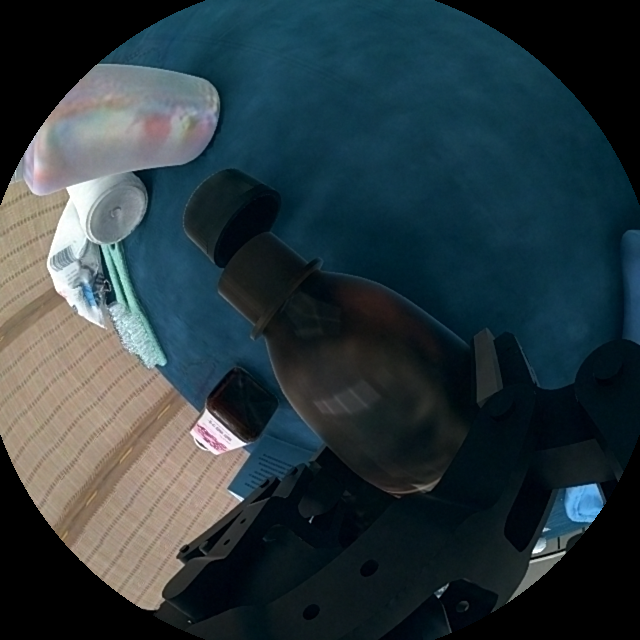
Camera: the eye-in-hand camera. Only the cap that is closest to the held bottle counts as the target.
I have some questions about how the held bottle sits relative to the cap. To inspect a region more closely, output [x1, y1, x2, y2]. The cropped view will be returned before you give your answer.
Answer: [140, 90, 520, 470]
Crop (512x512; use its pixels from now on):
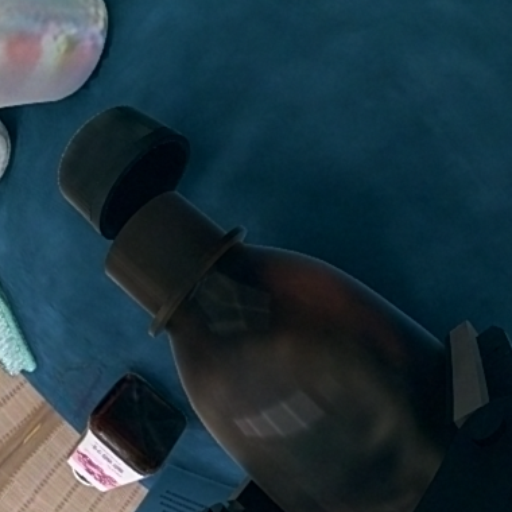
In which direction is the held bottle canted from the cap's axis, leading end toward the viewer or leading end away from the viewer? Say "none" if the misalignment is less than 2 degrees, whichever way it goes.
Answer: none
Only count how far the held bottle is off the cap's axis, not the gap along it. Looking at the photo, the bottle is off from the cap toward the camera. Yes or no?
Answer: Yes
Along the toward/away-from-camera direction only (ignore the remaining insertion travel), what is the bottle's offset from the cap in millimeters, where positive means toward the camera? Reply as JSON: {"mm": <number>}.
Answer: {"mm": 1}
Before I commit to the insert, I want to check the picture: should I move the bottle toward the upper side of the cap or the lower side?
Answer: Move it toward the upper side in the picture.
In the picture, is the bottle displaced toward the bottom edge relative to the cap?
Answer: Yes
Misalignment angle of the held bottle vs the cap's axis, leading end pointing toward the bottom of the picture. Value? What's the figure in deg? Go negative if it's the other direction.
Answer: -1
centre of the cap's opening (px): (148, 189)
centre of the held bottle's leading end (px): (143, 234)
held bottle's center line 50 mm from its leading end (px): (304, 374)
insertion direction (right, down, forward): [-0.77, -0.64, -0.04]
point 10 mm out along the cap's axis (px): (177, 213)
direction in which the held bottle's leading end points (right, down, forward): [-0.75, -0.66, -0.05]
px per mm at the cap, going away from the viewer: 1.7
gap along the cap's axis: 0.007 m
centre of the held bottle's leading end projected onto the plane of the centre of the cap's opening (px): (122, 216)
